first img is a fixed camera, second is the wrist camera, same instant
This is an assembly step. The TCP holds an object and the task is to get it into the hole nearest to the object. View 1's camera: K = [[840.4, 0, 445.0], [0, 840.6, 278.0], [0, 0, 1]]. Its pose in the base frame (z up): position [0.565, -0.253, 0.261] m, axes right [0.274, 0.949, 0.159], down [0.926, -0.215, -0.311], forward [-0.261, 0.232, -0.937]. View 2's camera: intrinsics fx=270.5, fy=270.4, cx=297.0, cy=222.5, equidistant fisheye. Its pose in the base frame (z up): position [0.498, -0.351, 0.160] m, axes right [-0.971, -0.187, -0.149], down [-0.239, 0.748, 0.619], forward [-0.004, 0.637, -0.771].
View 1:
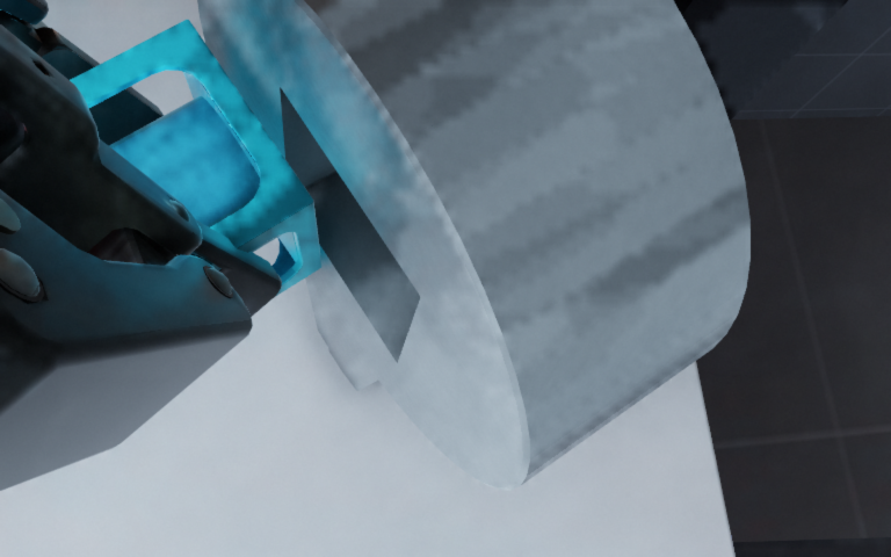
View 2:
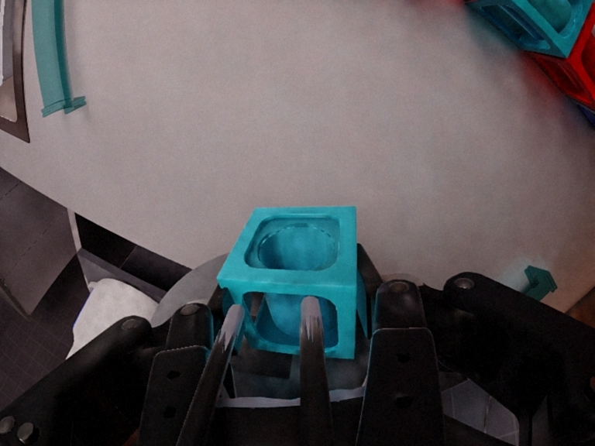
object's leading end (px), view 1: (262, 155)
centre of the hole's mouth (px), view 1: (344, 239)
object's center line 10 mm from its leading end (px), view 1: (221, 178)
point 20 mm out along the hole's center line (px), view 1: (256, 288)
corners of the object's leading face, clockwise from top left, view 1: (187, 17), (314, 198), (323, 267), (223, 122)
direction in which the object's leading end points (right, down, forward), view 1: [0.81, -0.53, 0.24]
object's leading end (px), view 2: (308, 313)
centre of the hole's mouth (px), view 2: (248, 327)
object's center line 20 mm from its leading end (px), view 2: (302, 285)
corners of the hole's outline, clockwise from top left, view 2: (219, 287), (301, 290), (289, 378), (191, 364)
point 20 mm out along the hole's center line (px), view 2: (236, 304)
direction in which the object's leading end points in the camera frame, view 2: [0.14, 0.83, 0.54]
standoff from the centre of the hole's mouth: 2.8 mm
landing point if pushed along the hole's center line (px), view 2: (308, 317)
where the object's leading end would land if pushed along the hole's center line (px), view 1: (273, 149)
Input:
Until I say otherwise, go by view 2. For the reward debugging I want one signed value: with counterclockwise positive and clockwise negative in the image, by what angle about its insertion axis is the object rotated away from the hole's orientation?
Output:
-2.6°
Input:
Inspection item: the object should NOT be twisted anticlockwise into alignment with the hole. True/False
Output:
False
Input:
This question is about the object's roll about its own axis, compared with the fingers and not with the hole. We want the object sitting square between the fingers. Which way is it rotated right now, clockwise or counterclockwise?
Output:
Right now it's rotated clockwise, by 12.3°.
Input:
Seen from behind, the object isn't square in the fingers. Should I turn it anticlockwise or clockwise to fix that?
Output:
anticlockwise
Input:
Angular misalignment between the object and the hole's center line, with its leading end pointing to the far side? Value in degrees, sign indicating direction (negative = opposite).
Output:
-4.5
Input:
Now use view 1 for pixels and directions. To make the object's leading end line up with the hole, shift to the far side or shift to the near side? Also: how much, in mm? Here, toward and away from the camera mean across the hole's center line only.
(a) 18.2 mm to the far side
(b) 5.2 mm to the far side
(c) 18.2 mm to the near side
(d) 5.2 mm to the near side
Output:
c
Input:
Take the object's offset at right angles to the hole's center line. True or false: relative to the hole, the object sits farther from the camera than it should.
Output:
True
